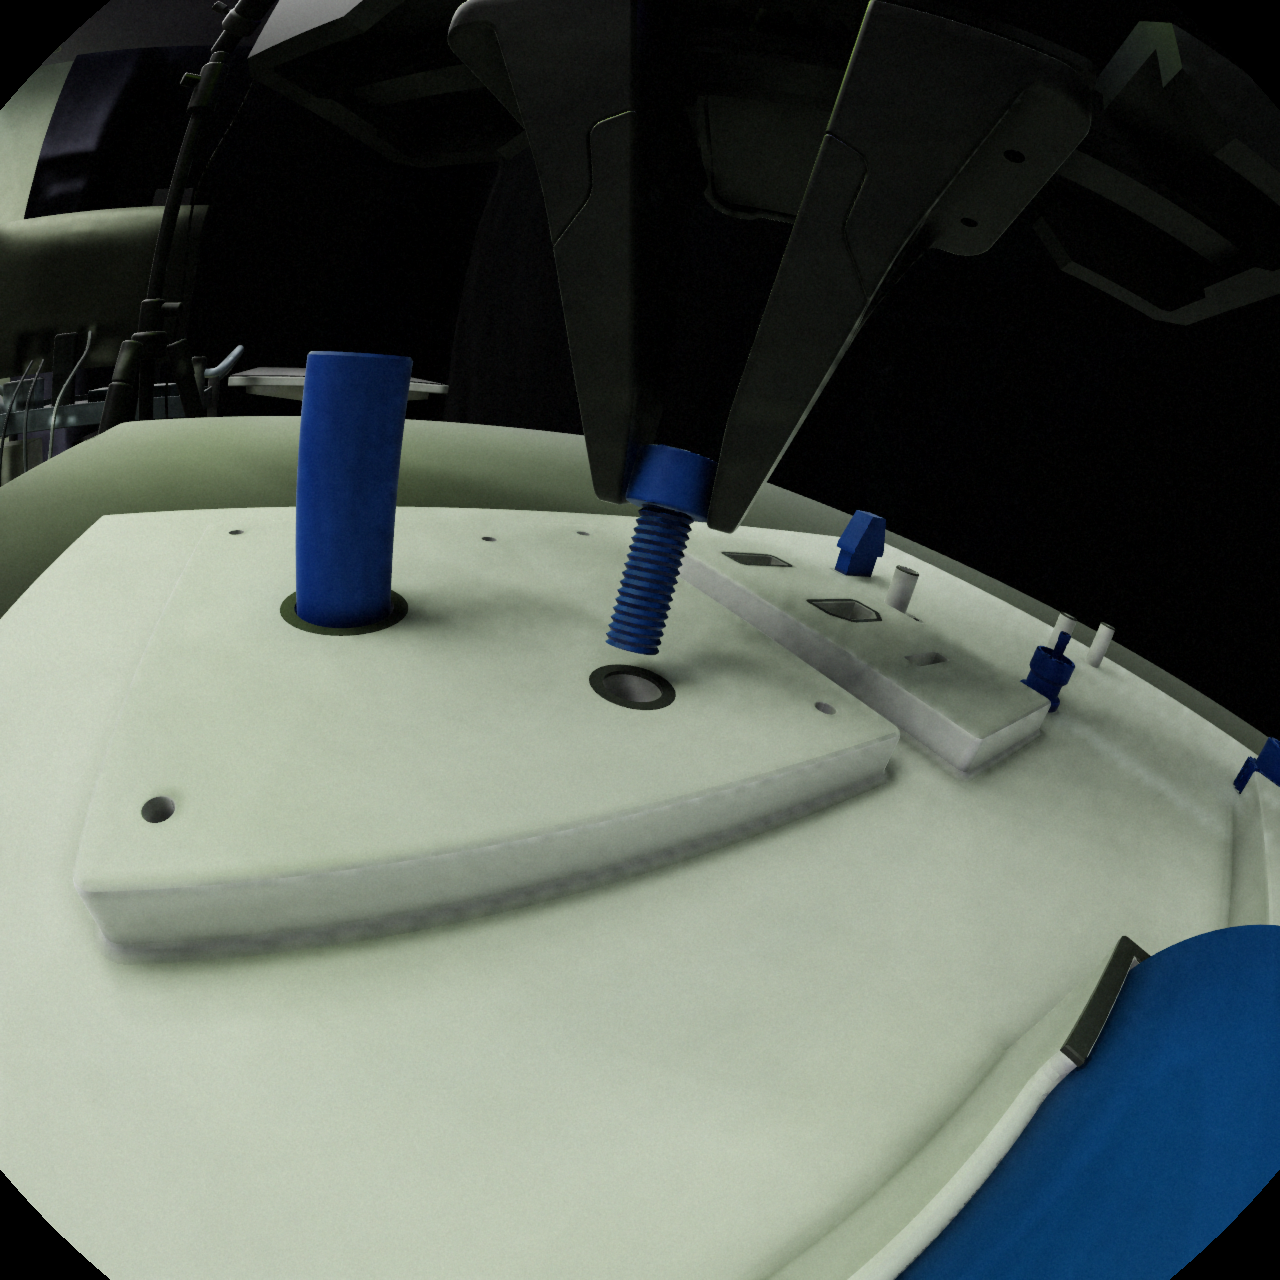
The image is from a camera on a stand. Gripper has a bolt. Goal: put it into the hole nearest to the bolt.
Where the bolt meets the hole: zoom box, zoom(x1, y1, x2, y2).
zoom(460, 350, 840, 730)
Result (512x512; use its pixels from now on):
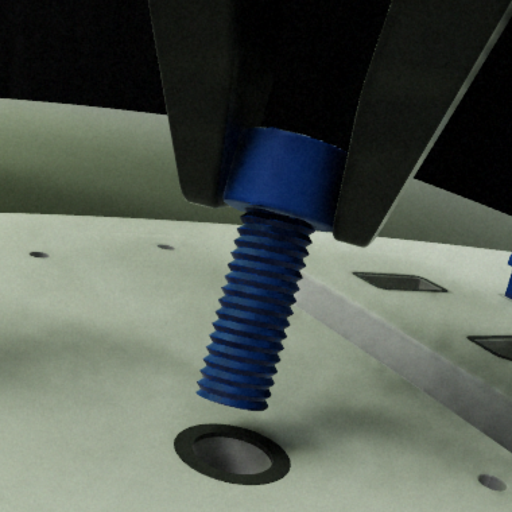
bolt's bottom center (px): [230, 400]
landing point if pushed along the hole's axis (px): [222, 439]
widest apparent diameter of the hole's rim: 82 px
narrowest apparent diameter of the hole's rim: 39 px

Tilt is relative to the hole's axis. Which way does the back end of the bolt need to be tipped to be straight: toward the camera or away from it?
The back end needs to be tipped toward the camera.

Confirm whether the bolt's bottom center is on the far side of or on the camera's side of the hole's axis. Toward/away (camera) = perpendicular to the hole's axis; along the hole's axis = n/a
far side

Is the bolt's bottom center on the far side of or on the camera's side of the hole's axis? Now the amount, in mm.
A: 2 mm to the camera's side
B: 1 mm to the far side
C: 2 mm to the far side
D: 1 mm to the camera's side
C
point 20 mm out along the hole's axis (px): [273, 275]
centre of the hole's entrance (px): [232, 452]
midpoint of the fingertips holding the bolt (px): [277, 221]

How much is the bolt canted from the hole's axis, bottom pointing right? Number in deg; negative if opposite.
-2.1

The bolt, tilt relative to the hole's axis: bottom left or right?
left
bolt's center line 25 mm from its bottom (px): [290, 174]
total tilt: 16.2°
